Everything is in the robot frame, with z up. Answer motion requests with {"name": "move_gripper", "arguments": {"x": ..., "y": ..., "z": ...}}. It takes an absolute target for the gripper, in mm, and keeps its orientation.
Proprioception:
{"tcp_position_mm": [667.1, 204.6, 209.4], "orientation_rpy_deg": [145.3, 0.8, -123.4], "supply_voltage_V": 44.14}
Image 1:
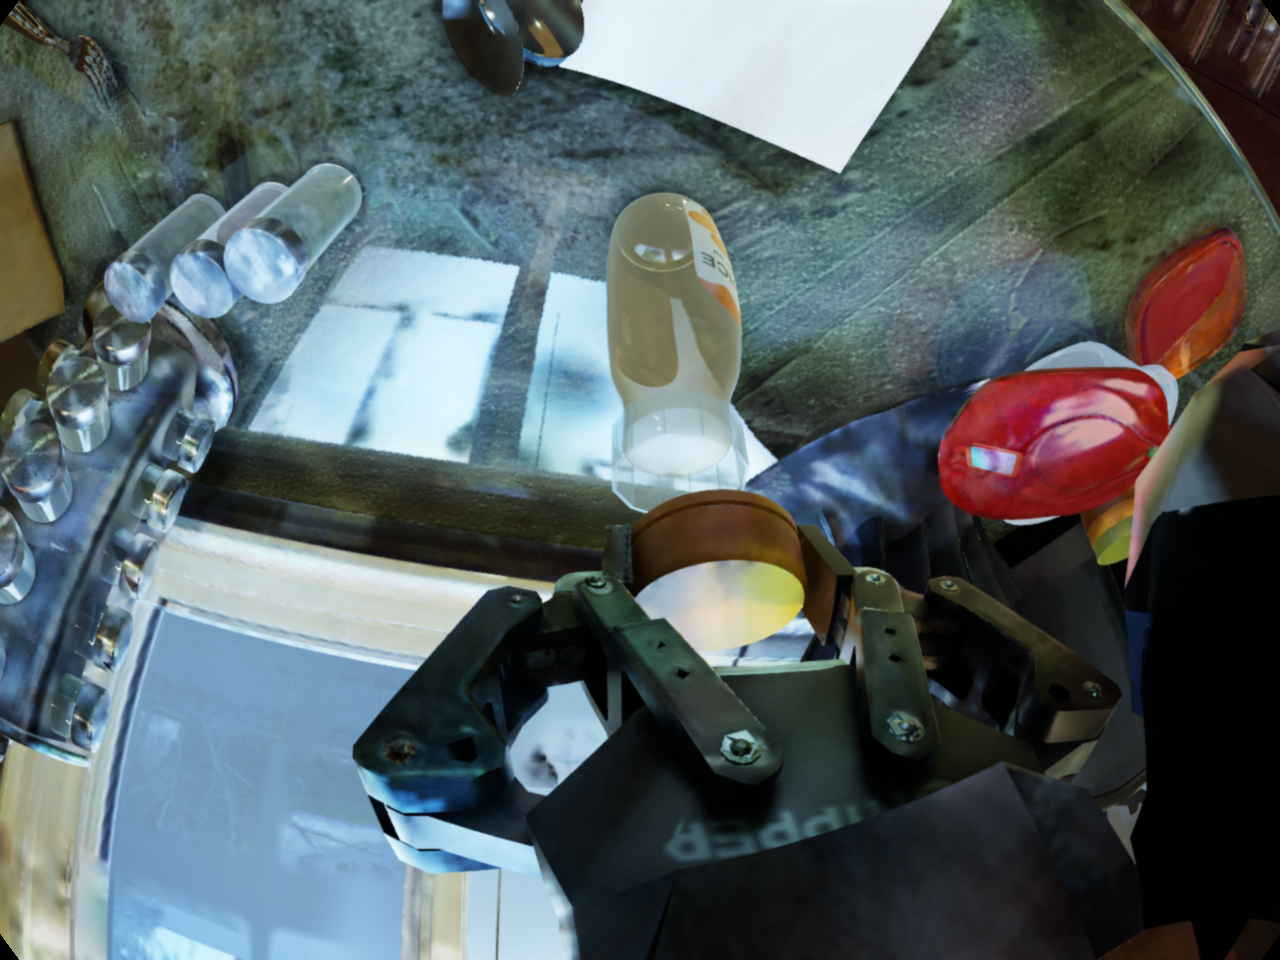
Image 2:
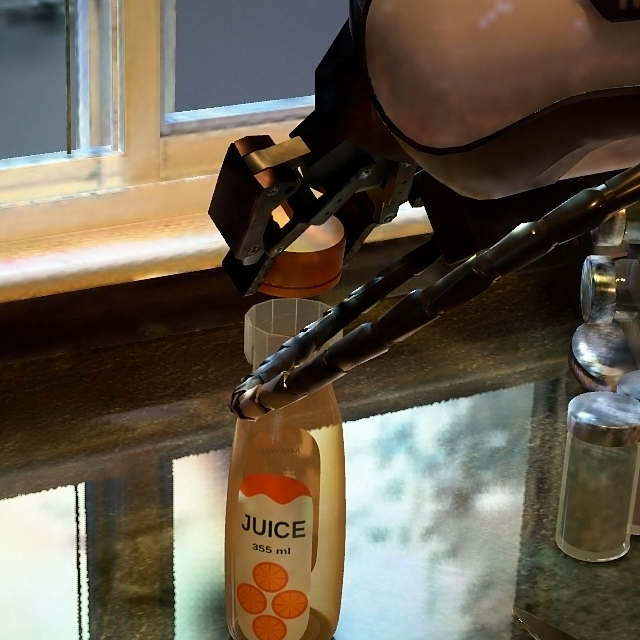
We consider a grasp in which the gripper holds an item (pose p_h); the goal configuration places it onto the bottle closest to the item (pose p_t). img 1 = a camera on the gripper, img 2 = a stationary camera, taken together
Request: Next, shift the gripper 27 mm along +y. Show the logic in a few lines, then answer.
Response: Now at [667.1, 204.6, 209.4]
Move by [0.0, 27.0, 0.0]
x: 667.1 + 0.0 = 667.1
y: 204.6 + 27.0 = 231.6
z: 209.4 + 0.0 = 209.4
=> {"name": "move_gripper", "arguments": {"x": 667.1, "y": 231.6, "z": 209.4}}
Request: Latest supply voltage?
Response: 44.14 V
